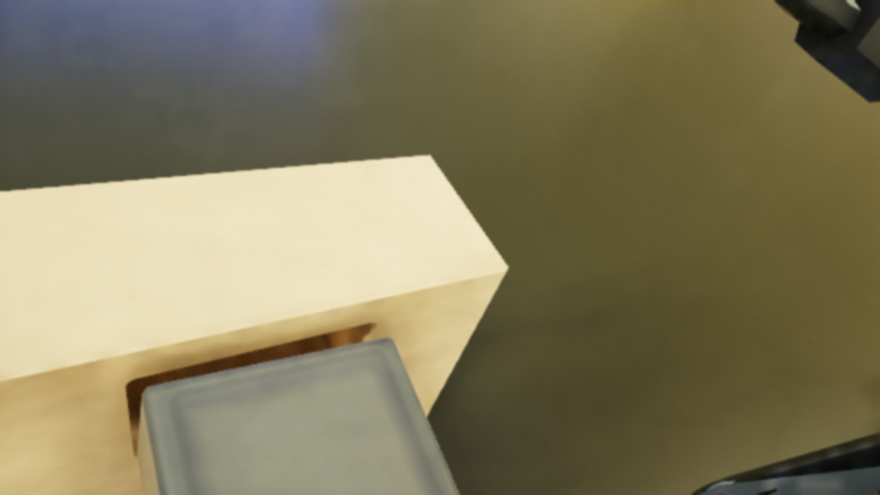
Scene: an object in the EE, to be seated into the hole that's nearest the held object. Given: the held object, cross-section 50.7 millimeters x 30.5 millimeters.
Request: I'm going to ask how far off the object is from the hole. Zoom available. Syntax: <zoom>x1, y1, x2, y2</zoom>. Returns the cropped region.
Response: <zoom>50, 35, 510, 495</zoom>
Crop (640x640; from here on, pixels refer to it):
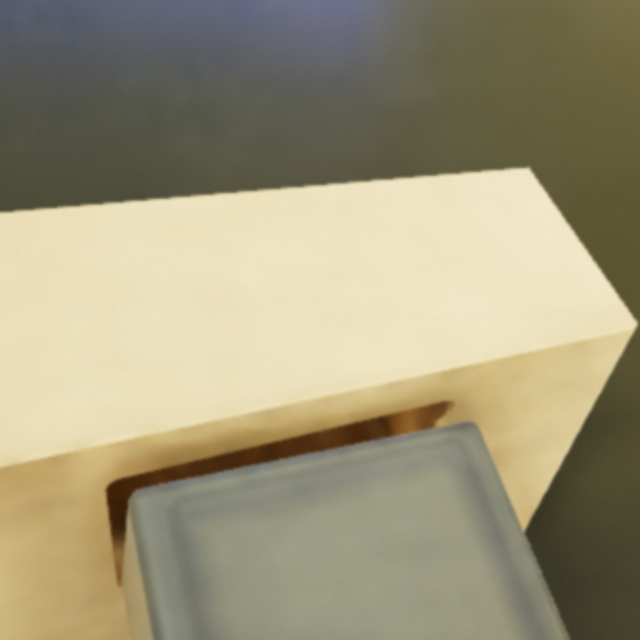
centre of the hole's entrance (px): [290, 492]
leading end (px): [303, 494]
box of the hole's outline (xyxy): [104, 398, 456, 590]
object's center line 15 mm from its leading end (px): [330, 586]
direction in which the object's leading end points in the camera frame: [-0.40, -0.79, 0.47]
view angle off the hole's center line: 62°
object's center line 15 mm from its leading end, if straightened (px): [334, 581]
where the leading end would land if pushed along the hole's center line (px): [294, 469]
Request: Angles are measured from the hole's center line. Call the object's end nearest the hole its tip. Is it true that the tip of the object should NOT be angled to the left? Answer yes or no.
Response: no
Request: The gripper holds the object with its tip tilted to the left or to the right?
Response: The tip is tilted to the right.
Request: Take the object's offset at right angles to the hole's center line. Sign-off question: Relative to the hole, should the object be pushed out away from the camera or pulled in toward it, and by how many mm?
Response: Out away from the camera, 7 mm
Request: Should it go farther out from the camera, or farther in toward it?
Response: Farther out from the camera, 7 mm.
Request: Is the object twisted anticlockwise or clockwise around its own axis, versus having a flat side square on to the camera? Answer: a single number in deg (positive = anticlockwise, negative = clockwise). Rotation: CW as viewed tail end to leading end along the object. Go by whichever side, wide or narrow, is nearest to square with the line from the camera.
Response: -17
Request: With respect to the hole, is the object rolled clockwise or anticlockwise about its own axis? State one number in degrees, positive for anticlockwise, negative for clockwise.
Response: -3
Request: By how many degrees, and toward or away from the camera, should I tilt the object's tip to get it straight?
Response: 6 degrees, away from the camera.
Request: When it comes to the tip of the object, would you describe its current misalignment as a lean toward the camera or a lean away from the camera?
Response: Toward
